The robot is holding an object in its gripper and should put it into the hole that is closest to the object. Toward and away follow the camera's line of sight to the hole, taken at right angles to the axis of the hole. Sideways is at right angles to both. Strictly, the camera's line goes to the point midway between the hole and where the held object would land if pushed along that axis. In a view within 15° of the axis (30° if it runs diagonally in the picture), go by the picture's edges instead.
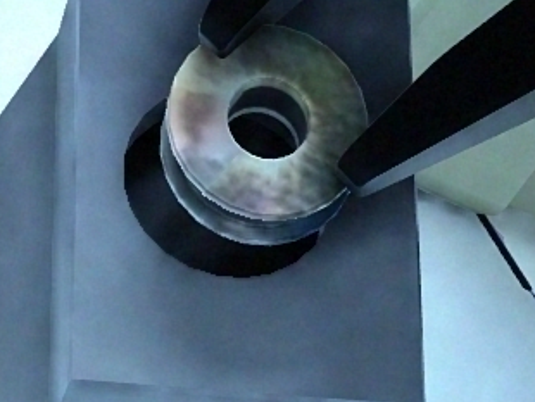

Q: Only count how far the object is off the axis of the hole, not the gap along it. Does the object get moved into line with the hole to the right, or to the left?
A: left
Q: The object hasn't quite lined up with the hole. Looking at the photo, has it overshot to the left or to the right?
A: It has overshot to the right.
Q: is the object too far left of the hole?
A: no
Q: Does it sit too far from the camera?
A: Yes.
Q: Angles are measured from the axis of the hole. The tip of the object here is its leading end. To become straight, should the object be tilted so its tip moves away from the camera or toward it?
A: It should be tilted so its tip moves toward the camera.
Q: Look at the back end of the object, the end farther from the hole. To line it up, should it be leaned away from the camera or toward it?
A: Away
